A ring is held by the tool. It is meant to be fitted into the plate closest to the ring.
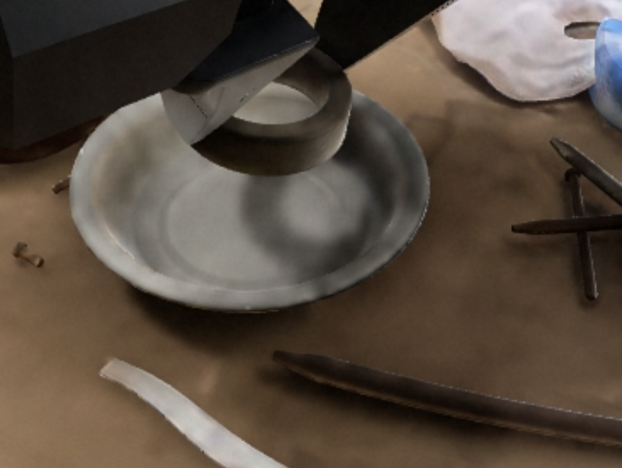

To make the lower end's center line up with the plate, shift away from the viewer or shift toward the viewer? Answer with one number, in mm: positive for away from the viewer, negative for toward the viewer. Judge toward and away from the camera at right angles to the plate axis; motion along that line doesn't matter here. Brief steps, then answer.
Lower end at (261, 118), plate at (248, 165)
Gap along the axis ≈ 10.3 mm
Pushed straight in, it lands at (262, 146)
Its miss has a component of 18.4 px away from the viewer
Scale that way ≈ 2.14 px/mm
Offset = 18.4 / 2.14 = 8.6 mm
So: -8.6

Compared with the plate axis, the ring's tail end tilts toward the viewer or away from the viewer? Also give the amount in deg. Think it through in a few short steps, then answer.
Lower end at (261, 118)
10 mm back along its center line: (264, 91)
If it were straight, that would be at (260, 90)
The difference has a component of 1.3 px toward the viewer
At about 1.98 px/mm, that's 1.3 / 1.98 = 0.7 mm
Its tail end leans asin(0.7 / 10) = 4° that way, so its lower end points away from the viewer
So: 4 degrees toward

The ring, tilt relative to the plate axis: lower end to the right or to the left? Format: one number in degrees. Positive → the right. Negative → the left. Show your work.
Lower end at (261, 118)
10 mm back along its center line: (264, 91)
If it were straight, that would be at (260, 90)
The difference has a component of 3.9 px to the right
At about 3.54 px/mm, that's 3.9 / 3.54 = 1.1 mm
Its tail end leans asin(1.1 / 10) = 6° that way, so its lower end points to the left
So: -6
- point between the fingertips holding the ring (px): (255, 101)
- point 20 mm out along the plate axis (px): (245, 109)
